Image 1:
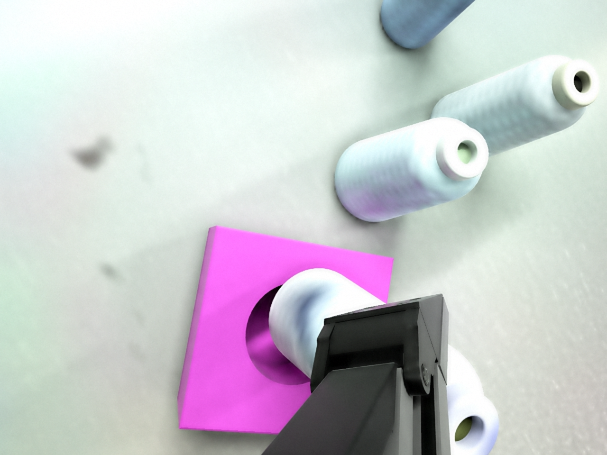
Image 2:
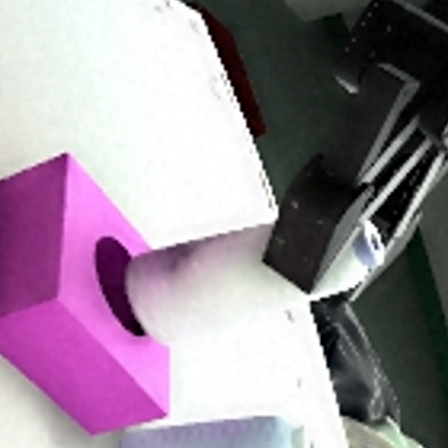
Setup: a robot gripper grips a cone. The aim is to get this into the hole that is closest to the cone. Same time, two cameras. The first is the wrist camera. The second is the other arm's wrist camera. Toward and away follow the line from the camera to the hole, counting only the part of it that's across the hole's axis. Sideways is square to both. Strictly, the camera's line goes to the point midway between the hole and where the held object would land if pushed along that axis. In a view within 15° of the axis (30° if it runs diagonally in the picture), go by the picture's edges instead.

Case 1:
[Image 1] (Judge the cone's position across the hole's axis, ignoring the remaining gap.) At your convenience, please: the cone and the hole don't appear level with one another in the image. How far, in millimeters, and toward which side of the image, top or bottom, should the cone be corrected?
Toward the bottom, 12.6 mm
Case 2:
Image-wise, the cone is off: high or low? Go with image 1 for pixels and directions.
High
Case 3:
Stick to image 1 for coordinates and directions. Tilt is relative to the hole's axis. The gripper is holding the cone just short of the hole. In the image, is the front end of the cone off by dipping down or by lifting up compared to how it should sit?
up
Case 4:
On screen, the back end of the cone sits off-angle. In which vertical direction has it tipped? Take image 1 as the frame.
Down
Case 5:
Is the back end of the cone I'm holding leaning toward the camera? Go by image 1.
No.
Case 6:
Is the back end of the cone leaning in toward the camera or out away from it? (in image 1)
away
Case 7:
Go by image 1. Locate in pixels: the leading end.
(313, 314)
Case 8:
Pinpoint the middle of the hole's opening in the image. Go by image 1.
(296, 333)
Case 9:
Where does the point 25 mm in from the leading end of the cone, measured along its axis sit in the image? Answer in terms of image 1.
(333, 330)
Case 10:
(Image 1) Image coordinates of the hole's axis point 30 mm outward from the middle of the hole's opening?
(314, 346)
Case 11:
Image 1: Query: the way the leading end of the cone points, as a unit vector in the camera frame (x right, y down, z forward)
[-0.34, -0.09, 0.94]
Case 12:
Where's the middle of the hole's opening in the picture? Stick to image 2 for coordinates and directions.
(124, 285)
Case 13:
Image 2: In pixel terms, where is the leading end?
(154, 301)
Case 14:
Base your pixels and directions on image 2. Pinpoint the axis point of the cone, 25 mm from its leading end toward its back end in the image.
(197, 287)
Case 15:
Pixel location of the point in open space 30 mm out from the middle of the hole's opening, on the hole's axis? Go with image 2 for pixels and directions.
(180, 268)
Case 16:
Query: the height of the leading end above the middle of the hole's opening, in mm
9.7
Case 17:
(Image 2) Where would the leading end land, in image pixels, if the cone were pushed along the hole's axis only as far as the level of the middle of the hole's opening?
(136, 306)
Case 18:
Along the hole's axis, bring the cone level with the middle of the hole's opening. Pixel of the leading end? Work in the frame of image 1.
(308, 312)
